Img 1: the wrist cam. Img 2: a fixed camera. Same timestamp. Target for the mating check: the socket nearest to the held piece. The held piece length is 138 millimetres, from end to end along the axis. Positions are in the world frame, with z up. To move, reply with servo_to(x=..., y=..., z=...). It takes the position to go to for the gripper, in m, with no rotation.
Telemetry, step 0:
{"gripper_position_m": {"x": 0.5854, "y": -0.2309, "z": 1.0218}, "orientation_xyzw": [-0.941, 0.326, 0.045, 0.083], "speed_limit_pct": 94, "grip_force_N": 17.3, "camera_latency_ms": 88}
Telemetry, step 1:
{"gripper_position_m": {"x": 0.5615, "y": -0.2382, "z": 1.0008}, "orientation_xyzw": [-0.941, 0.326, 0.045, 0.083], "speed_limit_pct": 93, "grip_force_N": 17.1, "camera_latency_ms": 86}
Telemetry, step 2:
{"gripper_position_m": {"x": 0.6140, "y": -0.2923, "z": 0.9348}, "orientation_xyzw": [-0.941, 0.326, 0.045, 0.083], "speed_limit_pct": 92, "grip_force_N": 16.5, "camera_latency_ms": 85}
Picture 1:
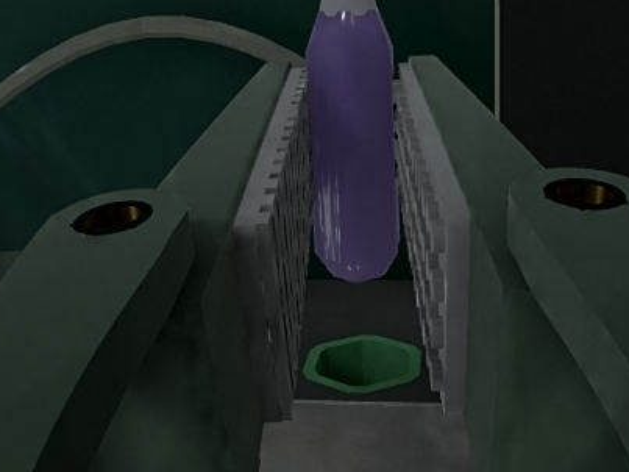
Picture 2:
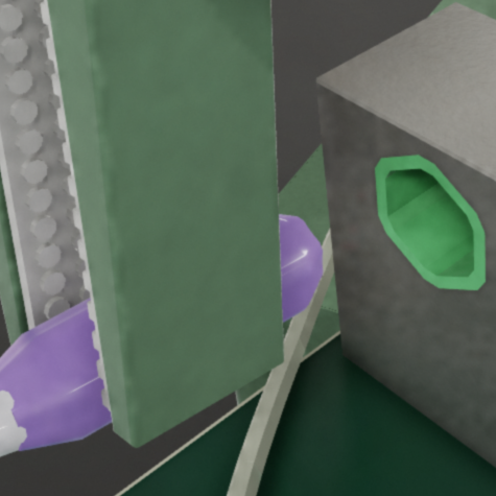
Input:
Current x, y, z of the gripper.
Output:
{"x": 0.6140, "y": -0.2923, "z": 0.9348}

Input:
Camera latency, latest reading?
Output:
85 ms

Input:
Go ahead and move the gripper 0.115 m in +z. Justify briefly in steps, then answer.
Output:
Now at {"x": 0.6140, "y": -0.2923, "z": 0.9348}
Move by {"x": 0.0000, "y": 0.0000, "z": 0.1150}
x: 0.6140 + 0.0000 = 0.6140
y: -0.2923 + 0.0000 = -0.2923
z: 0.9348 + 0.1150 = 1.0498
Answer: servo_to(x=0.6140, y=-0.2923, z=1.0498)
